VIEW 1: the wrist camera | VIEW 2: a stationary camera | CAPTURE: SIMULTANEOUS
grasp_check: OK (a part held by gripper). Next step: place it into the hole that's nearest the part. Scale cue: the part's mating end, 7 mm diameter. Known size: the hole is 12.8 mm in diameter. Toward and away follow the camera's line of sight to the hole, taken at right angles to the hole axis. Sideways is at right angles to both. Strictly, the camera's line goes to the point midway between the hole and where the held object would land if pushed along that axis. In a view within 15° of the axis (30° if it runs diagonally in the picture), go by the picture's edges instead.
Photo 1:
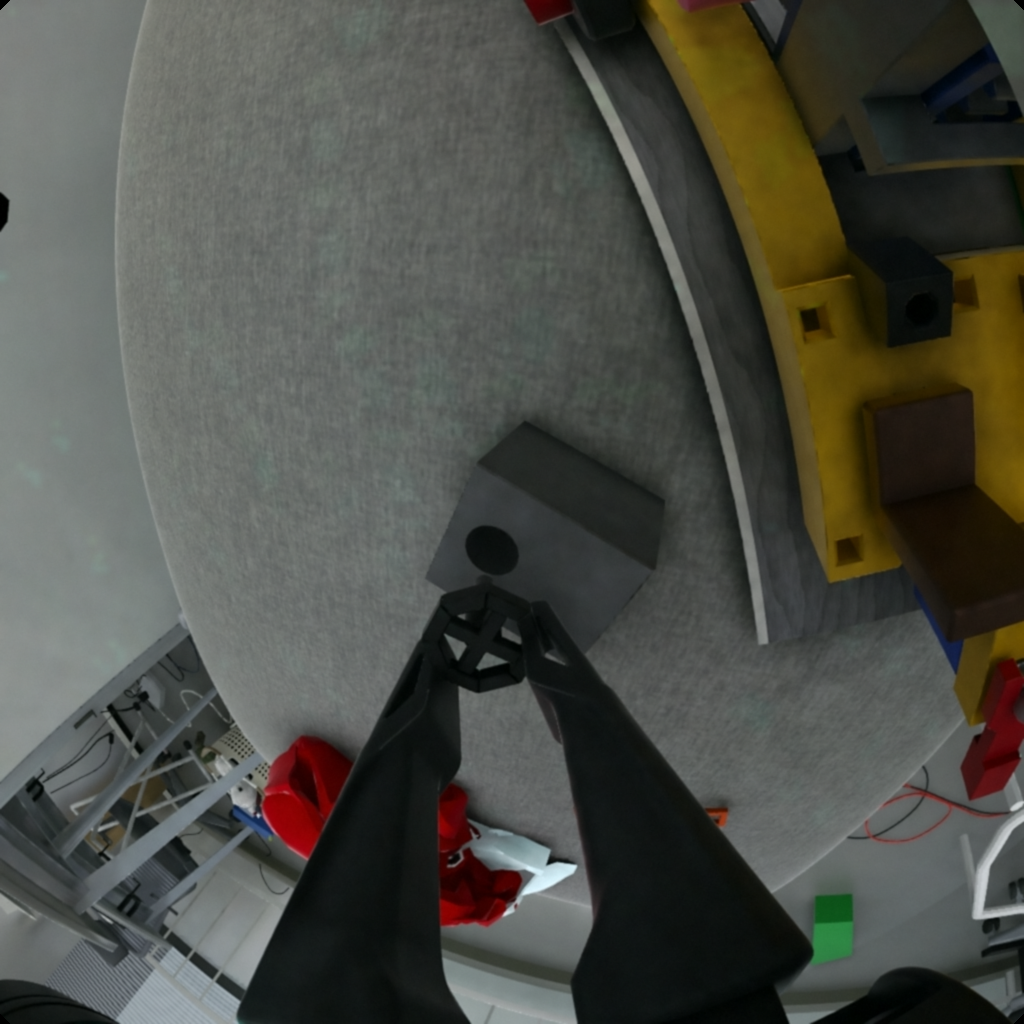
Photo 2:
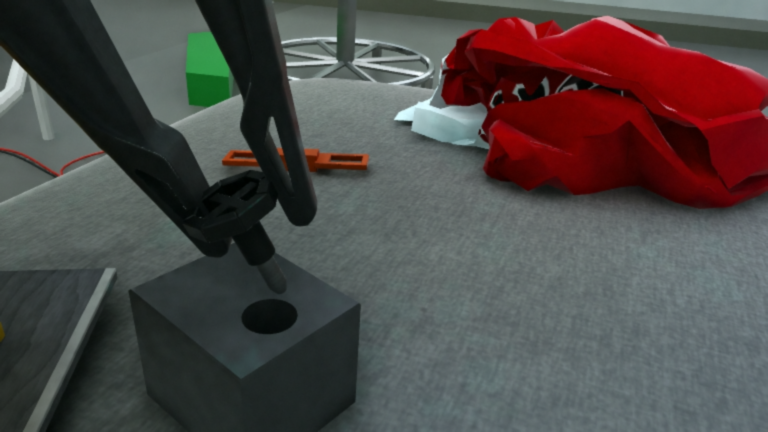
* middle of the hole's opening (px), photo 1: [491, 551]
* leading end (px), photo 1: [484, 579]
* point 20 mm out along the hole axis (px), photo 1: [453, 602]
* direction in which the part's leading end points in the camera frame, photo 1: [-0.04, -0.29, 0.95]
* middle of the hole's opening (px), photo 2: [269, 315]
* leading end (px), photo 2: [282, 291]
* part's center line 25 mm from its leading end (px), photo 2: [233, 207]
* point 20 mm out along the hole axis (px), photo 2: [266, 242]
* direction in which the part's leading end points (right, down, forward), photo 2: [0.33, 0.79, 0.52]
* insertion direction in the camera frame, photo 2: [-0.06, 0.87, 0.49]
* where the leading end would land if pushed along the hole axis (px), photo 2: [282, 302]
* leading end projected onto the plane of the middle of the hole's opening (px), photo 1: [489, 571]
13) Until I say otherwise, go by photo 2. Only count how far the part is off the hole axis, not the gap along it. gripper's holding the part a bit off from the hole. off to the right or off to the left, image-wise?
to the right
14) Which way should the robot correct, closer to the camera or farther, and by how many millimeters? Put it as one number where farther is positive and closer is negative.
-5 mm
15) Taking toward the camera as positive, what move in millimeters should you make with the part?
5 mm
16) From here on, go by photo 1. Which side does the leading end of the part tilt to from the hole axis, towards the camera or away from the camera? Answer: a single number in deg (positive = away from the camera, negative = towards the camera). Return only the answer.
20
